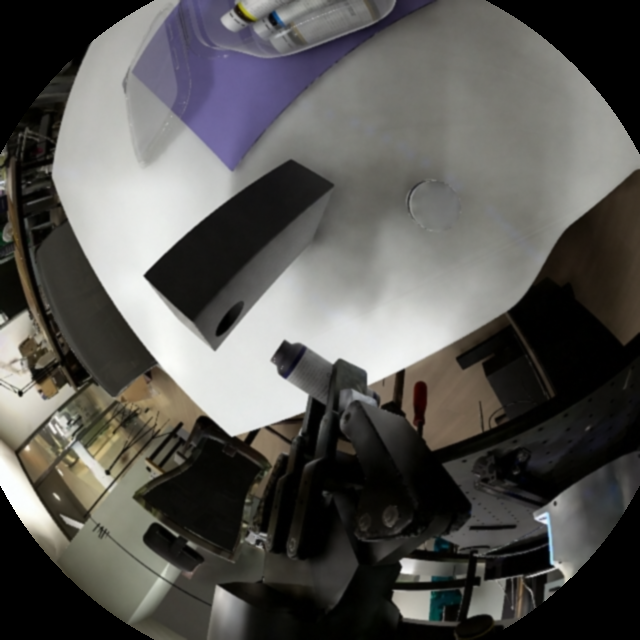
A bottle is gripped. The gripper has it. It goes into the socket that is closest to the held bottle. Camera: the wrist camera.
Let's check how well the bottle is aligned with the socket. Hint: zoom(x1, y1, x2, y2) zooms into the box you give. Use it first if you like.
zoom(190, 260, 380, 450)
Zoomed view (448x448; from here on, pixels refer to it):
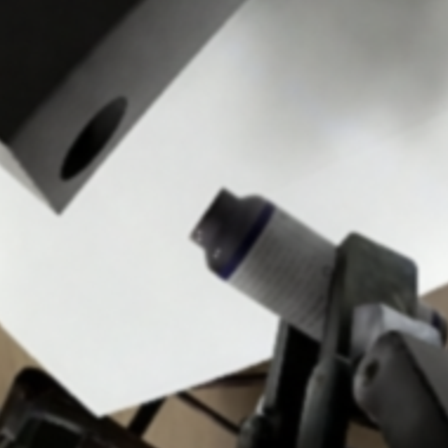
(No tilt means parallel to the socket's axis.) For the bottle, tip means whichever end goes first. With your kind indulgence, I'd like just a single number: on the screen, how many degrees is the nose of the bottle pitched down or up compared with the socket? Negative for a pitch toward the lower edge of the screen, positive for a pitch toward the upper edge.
-3°
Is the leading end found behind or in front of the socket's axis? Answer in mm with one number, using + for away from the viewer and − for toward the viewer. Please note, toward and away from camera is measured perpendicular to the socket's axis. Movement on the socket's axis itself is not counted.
13.5
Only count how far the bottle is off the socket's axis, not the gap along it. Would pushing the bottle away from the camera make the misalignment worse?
Yes
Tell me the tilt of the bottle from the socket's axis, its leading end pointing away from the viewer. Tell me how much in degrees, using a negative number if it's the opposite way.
-2
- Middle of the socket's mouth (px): [94, 139]
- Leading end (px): [205, 212]
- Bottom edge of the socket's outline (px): [63, 180]
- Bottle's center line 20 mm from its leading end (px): [270, 256]
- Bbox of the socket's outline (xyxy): [60, 96, 127, 180]
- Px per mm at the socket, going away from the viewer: 1.1
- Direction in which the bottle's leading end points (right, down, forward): [-0.82, -0.57, -0.06]
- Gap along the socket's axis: 30.8 mm
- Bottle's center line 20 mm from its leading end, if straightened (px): [268, 259]
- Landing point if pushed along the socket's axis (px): [111, 139]
